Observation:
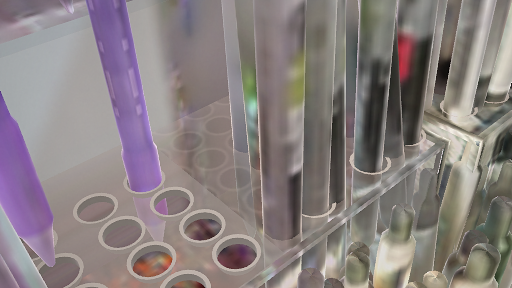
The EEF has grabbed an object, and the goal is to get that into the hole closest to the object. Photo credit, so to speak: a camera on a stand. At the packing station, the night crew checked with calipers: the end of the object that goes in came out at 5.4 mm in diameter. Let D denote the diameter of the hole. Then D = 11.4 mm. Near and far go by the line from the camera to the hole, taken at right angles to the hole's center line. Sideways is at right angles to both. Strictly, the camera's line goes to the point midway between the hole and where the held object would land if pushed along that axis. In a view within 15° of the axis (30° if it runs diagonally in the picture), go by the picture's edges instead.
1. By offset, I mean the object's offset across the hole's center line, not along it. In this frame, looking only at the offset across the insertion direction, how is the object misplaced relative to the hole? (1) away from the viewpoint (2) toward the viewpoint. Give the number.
1

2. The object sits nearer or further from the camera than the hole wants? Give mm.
Further, 2.0 mm.

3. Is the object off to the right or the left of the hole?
It's off to the left.

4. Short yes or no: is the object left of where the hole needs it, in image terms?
Yes

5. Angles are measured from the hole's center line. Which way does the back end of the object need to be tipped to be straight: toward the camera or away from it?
The back end needs to be tipped toward the camera.

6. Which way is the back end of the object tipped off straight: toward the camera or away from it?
The back end is tipped away from the camera.
